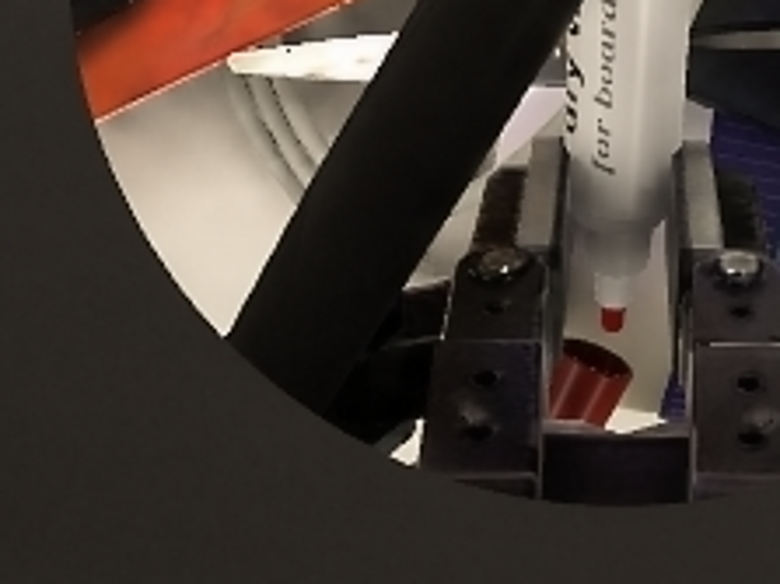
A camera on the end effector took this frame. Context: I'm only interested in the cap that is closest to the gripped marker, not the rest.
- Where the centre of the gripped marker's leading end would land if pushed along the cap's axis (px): (596, 361)
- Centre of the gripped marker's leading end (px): (612, 330)
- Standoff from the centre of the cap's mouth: 6.5 mm
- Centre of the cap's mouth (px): (596, 357)
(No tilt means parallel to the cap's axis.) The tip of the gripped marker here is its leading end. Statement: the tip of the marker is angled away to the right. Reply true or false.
true
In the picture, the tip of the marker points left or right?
right
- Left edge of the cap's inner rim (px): (564, 342)
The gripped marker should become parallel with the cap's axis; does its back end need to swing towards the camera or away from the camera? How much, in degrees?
17.8 deg away
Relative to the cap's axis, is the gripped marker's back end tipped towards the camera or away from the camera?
Towards
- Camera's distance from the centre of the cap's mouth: 20.9 cm
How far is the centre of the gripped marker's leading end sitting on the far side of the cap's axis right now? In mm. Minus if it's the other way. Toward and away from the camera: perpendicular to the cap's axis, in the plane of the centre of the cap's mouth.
-1.9
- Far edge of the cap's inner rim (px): (601, 347)
